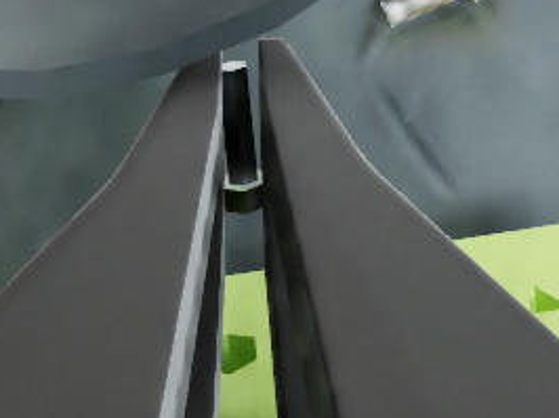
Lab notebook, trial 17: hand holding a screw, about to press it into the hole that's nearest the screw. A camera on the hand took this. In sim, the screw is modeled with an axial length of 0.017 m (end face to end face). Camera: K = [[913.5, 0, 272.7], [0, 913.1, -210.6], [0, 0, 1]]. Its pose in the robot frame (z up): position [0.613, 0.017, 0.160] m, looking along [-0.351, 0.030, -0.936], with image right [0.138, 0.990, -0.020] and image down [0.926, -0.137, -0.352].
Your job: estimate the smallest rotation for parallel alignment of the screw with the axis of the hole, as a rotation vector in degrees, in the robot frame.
[0, 5, 0]

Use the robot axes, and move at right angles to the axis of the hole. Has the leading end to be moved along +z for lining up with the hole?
No

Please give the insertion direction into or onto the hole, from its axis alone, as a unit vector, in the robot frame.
[0.90, -0.03, -0.44]

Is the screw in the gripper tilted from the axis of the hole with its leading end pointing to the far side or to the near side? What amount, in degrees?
Near side, 5°

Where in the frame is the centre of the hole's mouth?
[229, 353]

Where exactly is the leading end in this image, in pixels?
[245, 203]

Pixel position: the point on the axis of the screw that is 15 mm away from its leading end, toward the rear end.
[233, 78]

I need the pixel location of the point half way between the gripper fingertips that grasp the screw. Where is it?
[241, 79]

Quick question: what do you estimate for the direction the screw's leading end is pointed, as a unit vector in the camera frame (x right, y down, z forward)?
[0.10, 0.99, 0.00]

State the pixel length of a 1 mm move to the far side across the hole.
5.7

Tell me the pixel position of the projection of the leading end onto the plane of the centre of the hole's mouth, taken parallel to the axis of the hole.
[263, 355]

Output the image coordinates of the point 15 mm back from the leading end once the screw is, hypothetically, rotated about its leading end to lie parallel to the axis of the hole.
[231, 83]
